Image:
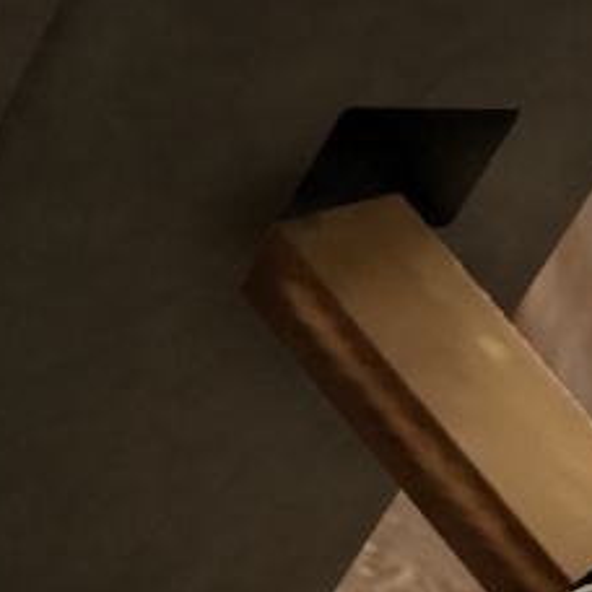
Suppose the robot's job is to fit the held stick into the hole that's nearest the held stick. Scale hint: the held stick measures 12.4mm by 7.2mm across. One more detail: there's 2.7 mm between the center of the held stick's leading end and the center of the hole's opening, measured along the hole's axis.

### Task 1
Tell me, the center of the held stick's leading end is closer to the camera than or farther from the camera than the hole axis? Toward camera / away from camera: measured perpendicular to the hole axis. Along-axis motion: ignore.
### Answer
closer
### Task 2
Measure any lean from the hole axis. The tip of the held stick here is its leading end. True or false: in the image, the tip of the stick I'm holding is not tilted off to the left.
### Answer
False
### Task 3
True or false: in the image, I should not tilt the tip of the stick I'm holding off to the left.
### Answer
True
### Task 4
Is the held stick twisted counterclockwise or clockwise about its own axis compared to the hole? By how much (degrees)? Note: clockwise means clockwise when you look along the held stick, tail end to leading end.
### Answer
counterclockwise, 8°
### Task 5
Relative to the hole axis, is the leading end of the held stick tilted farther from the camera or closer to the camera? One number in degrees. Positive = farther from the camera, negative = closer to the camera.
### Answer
-9
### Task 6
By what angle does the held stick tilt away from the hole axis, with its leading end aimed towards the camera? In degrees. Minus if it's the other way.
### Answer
9
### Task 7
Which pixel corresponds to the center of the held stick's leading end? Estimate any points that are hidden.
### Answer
(315, 236)
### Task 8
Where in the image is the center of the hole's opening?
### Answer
(399, 169)
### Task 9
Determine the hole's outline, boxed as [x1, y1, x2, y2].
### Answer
[271, 107, 522, 232]
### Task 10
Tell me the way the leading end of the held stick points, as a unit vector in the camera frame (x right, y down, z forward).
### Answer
[-0.64, -0.67, 0.38]
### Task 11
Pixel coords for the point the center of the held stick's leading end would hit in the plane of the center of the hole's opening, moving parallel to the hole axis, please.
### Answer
(298, 210)
